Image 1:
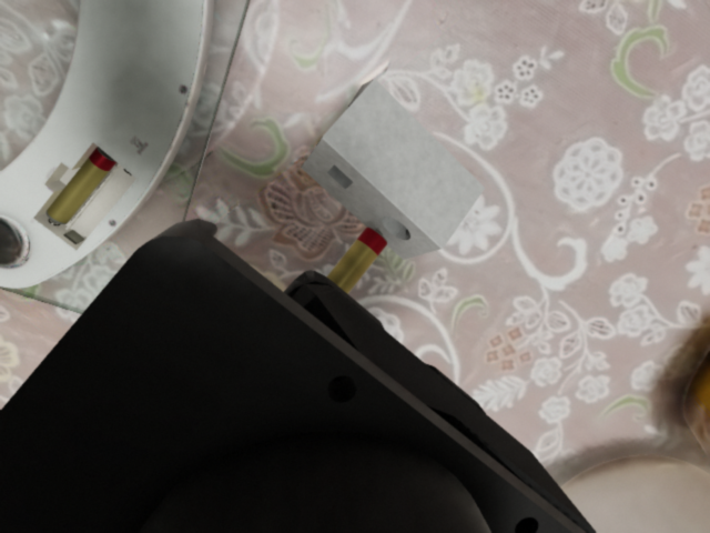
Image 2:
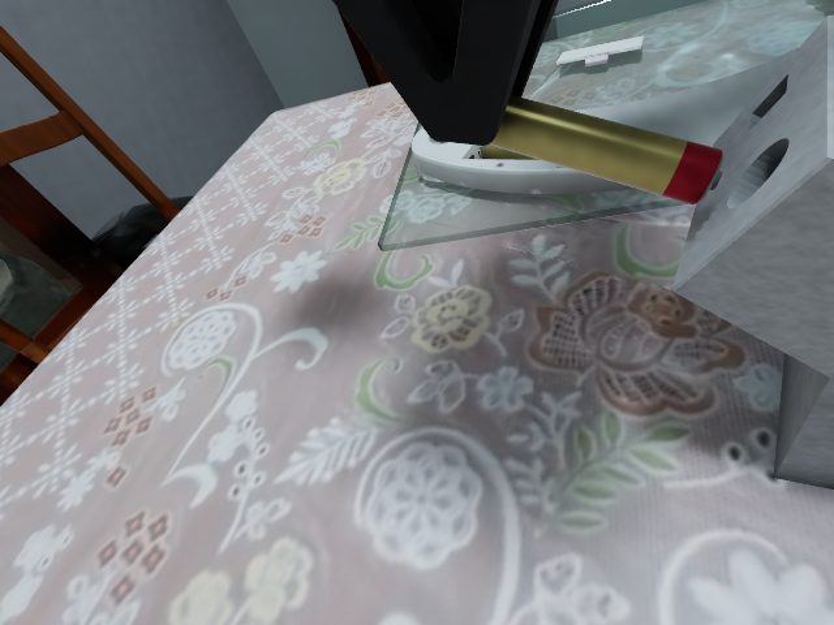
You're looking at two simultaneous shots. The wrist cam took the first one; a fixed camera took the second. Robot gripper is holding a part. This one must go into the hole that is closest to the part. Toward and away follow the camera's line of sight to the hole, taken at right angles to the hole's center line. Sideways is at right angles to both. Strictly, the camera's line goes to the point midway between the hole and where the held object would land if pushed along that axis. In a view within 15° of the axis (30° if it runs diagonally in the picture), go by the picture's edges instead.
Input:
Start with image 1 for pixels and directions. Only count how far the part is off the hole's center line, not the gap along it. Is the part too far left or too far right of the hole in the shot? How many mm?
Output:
Left, 4.0 mm

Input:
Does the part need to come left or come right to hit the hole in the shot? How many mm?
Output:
Right, 4.0 mm

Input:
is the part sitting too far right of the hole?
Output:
no

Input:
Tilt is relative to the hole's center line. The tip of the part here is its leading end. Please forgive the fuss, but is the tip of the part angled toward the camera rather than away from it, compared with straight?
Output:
Yes

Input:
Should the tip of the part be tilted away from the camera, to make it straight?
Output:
Yes

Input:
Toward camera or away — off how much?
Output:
4.7 mm away from the camera.

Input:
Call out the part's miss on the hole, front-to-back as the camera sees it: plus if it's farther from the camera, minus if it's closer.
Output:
+4.7 mm

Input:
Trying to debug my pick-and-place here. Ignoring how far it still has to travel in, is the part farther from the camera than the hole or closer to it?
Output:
Farther
